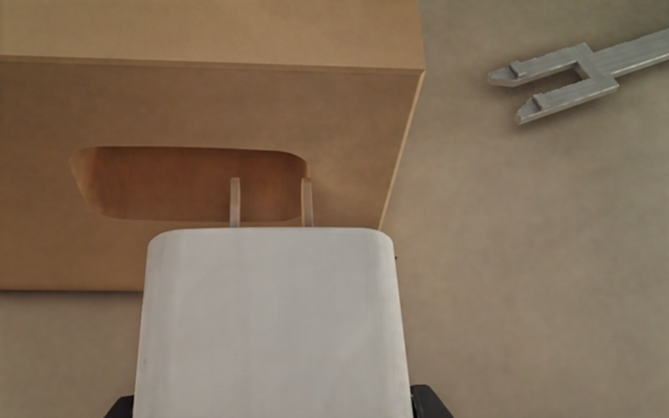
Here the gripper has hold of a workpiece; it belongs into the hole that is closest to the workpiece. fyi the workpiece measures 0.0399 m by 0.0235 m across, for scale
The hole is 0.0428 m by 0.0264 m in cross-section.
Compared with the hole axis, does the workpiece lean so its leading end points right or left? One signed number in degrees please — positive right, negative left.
-2
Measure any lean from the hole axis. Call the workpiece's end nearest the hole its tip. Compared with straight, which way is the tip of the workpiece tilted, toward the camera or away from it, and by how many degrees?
Away from the camera, 2°
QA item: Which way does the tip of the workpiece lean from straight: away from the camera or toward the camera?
The tip leans 2° away from the camera.
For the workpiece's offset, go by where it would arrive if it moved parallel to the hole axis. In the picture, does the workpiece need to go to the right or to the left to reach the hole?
It needs to go to the left.
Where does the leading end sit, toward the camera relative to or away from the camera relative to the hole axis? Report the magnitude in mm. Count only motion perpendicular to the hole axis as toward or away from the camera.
toward, 5.6 mm
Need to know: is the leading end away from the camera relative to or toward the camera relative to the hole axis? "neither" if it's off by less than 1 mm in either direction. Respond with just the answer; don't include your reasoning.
toward
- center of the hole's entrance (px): (195, 187)
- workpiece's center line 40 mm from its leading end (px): (274, 399)
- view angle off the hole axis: 59°
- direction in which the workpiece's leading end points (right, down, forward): [-0.06, -0.85, 0.52]
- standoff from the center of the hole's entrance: 1.3 mm
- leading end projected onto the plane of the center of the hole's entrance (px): (271, 176)
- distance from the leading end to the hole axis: 14.9 mm
